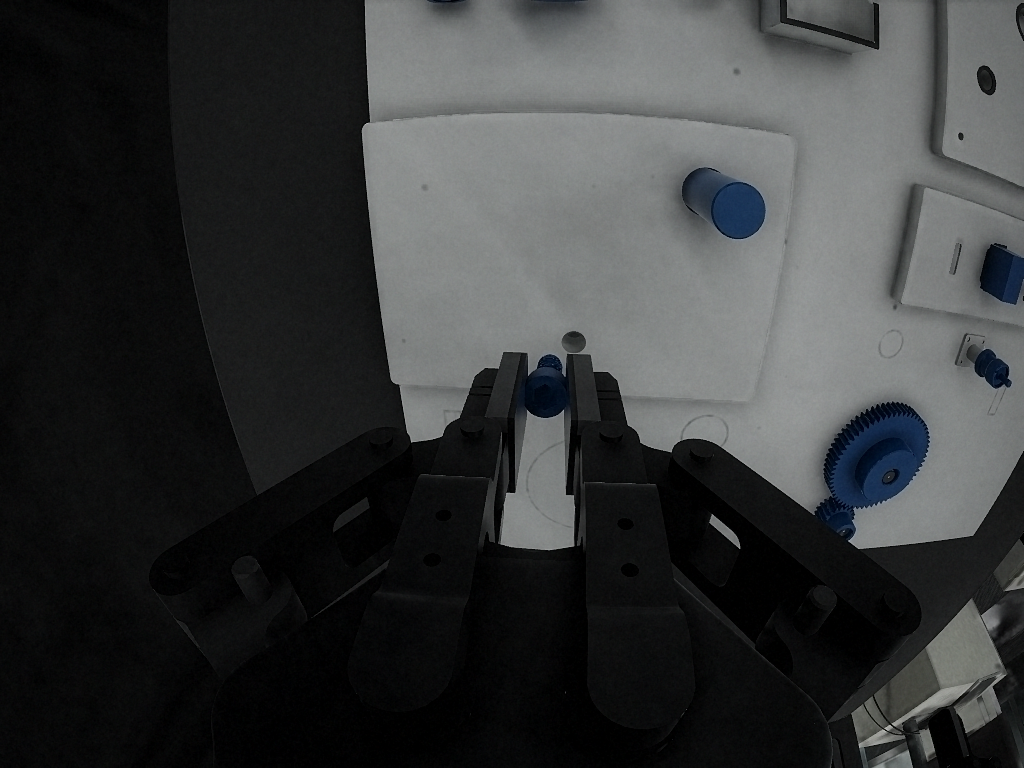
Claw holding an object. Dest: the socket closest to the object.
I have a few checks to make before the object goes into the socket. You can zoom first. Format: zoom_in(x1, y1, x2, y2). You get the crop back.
zoom_in(470, 280, 620, 430)
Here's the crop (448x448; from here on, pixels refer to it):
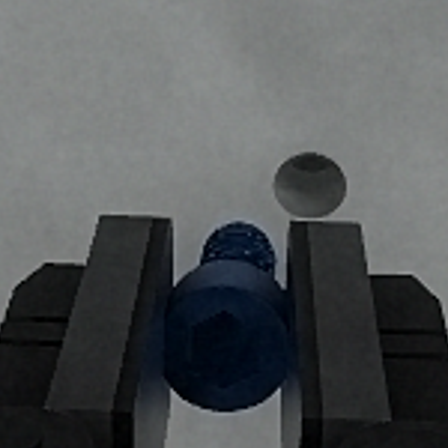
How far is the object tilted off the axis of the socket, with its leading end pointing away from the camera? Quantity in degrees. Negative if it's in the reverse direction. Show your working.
Leading end at [239, 257]
20 mm back along its center line: [228, 320]
If it were straight, that would be at [226, 353]
The difference has a component of 31.9 px nearer to the camera
At about 8.75 px/mm, that's 31.9 / 8.75 = 3.6 mm
Its back end leans asin(3.6 / 20) = 10° that way, so its leading end points further from the camera
So: 10
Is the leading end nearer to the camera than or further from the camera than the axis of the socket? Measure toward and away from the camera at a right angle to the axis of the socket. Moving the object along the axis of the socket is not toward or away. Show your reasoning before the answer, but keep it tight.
Leading end at [239, 257], socket at [309, 186]
Gap along the axis ≈ 24.4 mm
Pushed straight in, it lands at [250, 165]
Its miss has a component of 16.4 px nearer to the camera
Scale that way ≈ 7.23 px/mm
Offset = 16.4 / 7.23 = 2.3 mm
So: Nearer
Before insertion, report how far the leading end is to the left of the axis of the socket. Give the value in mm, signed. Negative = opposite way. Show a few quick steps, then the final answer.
Leading end at [239, 257], socket at [309, 186]
Gap along the axis ≈ 24.4 mm
Pushed straight in, it lands at [250, 165]
Its miss has a component of 60.3 px to the left
Scale that way ≈ 7.98 px/mm
Offset = 60.3 / 7.98 = 7.6 mm
So: 7.6
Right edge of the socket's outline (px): [345, 190]
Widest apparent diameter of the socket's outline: 71 px
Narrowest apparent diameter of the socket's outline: 65 px
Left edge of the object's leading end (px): [201, 254]
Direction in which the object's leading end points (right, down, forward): [0.12, -0.34, 0.93]
